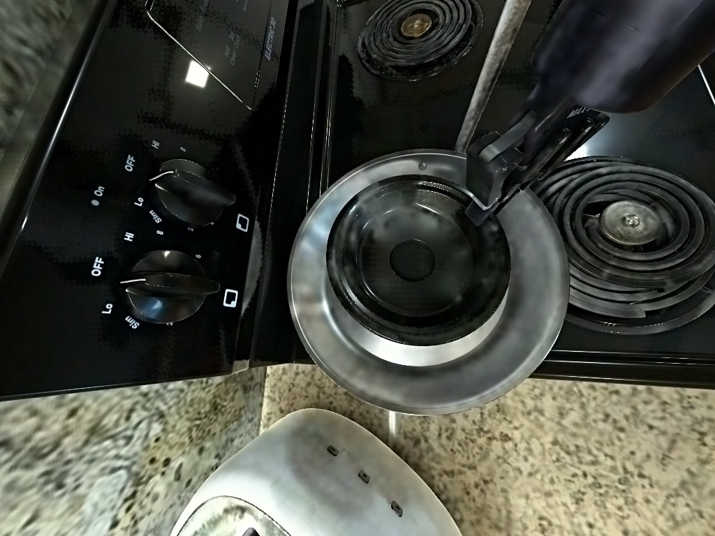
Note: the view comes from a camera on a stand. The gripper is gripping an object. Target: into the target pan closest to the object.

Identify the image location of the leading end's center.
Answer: (411, 261)
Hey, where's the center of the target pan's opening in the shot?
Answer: (410, 264)
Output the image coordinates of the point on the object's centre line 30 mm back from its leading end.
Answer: (413, 253)
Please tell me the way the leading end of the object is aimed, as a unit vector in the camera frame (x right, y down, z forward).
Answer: [0.14, 0.25, 0.96]
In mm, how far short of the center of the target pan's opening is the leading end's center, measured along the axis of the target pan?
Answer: Can't tell exactly from this far: probably 0 to 11 mm. A closer look would settle it.
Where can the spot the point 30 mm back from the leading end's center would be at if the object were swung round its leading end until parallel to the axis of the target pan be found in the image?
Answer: (409, 253)
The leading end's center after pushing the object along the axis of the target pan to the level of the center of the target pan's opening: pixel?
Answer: (412, 262)
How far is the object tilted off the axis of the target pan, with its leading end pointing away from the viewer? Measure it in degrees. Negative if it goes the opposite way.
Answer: 2
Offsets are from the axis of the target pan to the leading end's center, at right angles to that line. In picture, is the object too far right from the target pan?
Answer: Yes
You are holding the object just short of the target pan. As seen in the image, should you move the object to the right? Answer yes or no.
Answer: No
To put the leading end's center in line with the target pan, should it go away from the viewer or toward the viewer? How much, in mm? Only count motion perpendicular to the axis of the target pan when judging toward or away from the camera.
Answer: toward, 2 mm
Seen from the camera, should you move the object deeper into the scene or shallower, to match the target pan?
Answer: Shallower
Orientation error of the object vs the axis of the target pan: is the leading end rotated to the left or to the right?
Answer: left
